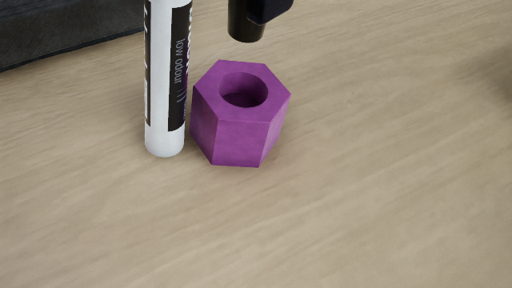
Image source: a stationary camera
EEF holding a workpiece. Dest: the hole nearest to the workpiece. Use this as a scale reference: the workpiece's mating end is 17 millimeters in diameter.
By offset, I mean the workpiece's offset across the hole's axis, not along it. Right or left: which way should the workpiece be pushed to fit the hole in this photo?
It should be pushed to the right.
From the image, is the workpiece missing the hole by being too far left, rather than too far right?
Yes
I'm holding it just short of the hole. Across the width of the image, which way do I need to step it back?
To the right.
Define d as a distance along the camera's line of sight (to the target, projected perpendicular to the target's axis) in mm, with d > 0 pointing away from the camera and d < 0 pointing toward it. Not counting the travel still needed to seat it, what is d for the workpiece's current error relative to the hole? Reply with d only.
7
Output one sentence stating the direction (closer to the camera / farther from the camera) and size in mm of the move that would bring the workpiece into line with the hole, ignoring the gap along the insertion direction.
Move it 7 mm closer to the camera.
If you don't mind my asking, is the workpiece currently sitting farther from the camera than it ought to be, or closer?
farther
